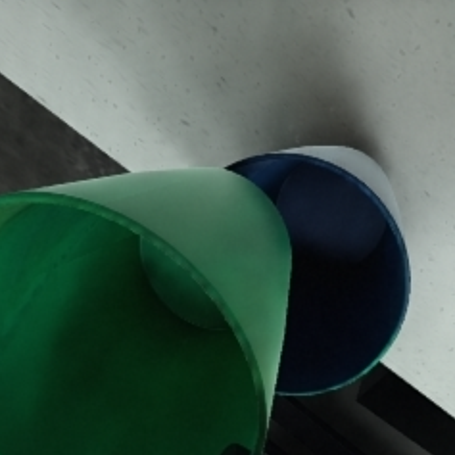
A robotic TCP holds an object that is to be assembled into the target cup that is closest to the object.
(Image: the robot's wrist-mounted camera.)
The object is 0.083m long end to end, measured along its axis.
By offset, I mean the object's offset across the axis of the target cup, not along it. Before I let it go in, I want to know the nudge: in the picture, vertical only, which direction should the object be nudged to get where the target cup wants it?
Down
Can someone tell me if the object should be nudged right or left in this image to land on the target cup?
It should be nudged right.
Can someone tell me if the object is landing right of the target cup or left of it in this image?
It's landing left of it.
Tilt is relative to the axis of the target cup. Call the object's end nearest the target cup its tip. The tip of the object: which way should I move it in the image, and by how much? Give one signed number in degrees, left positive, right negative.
-1.5°
